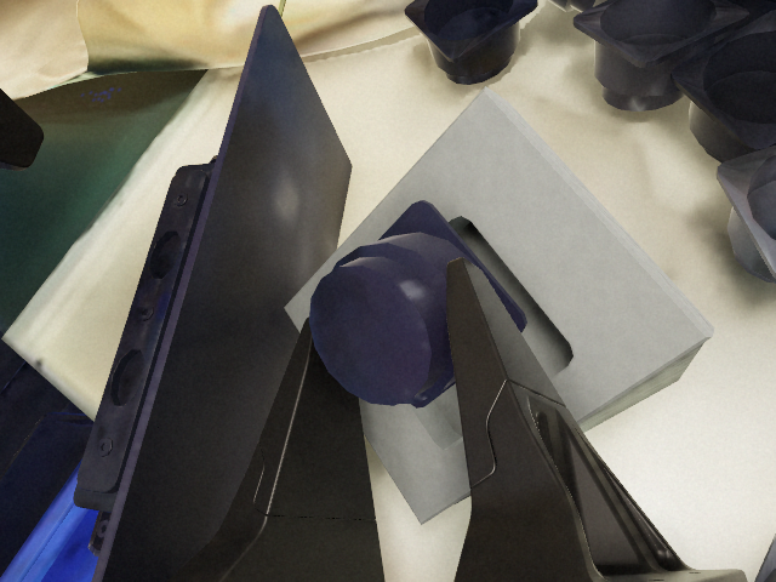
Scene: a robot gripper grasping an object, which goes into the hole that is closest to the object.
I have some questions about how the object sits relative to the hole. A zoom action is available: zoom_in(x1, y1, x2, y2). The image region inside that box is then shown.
zoom_in(280, 0, 730, 450)
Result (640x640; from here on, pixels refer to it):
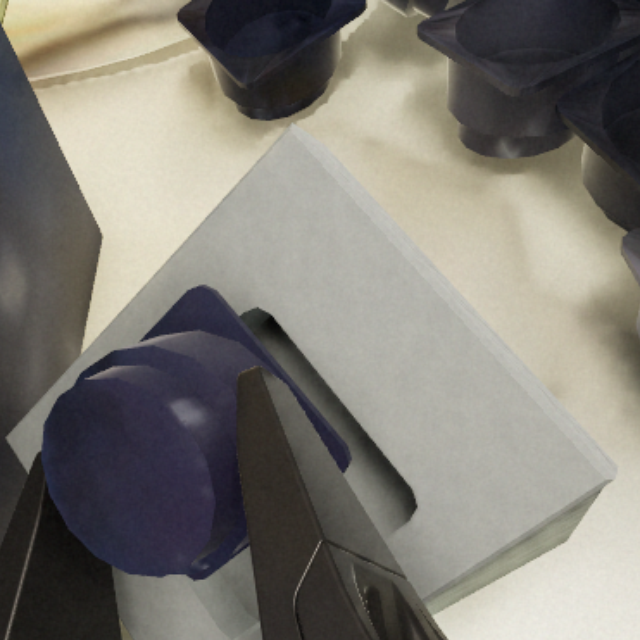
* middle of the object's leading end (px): x=202, y=437
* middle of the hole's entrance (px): x=244, y=477
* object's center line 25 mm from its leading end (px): x=135, y=472
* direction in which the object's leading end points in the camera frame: [0.49, -0.20, 0.85]
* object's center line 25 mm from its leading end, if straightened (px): x=129, y=450
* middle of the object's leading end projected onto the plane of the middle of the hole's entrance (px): x=213, y=435

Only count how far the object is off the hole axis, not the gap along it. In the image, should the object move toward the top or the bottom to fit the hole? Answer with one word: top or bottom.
bottom

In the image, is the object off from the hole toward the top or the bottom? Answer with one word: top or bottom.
top

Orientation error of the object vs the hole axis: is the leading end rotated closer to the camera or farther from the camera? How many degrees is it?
0 degrees

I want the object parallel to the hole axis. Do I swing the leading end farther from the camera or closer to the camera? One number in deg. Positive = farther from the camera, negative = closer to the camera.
0

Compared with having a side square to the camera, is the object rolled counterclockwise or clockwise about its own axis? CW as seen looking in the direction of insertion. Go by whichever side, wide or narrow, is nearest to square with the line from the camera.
counterclockwise

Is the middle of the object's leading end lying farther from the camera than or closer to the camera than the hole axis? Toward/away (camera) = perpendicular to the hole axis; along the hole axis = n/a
farther

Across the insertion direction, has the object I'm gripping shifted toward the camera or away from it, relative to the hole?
It has shifted away from the camera.

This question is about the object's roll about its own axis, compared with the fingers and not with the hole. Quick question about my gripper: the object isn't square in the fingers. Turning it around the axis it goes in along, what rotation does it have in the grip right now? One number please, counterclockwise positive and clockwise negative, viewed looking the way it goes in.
20°

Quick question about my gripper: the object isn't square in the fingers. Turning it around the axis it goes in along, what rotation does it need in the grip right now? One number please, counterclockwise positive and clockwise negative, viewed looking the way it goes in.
-20°
